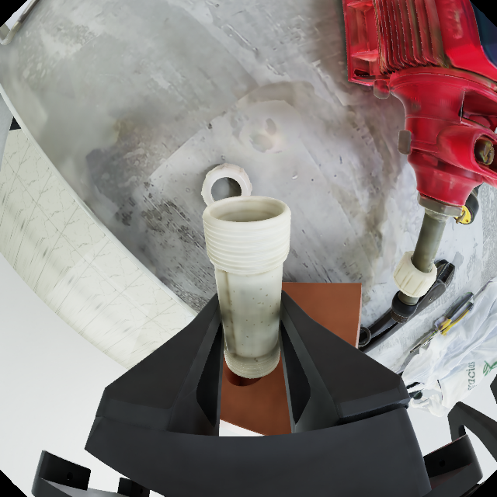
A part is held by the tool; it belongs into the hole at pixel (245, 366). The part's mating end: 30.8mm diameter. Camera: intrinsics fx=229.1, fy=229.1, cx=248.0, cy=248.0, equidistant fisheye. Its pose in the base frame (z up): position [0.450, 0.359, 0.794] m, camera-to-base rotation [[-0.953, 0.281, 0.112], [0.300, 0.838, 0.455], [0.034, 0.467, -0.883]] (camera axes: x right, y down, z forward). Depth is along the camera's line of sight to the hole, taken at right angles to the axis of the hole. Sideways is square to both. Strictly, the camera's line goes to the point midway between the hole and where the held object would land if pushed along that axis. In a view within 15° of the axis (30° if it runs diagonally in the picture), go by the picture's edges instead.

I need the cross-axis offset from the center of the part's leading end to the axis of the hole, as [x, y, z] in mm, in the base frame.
[14.6, 0.0, -16.6]
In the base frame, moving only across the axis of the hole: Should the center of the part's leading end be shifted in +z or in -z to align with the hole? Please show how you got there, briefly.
Move right ≈ -7.1 mm, along [-0.92, 0.00, -0.39]
Move away from the camera ≈ 21.0 mm, along [0.39, 0.00, -0.92]
z: -7.1 × -0.39 + 21.0 × -0.92 = -16.6 mm
So: -z
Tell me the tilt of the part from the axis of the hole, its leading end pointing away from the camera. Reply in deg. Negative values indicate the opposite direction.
7
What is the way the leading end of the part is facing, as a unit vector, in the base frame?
[0.27, 0.96, -0.02]
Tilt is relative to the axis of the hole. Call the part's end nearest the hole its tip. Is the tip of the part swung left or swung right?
It's swung left.
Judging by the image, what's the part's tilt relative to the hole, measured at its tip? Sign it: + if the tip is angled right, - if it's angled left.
-14°
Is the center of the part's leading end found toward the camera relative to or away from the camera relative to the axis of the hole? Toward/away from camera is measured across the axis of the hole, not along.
toward
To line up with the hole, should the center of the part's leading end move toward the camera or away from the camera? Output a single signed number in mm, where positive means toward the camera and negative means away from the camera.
-21.0
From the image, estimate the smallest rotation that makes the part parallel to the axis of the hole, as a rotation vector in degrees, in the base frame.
[1, 0, 16]
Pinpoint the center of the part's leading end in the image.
(252, 356)
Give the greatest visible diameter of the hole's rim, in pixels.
46 px
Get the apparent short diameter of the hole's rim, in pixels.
36 px
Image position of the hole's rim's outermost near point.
(255, 382)
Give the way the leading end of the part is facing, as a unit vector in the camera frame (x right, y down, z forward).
[0.03, 0.87, 0.49]
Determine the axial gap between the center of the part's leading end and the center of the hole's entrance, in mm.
33.4 mm
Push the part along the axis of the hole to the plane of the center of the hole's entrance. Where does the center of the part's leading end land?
(266, 381)
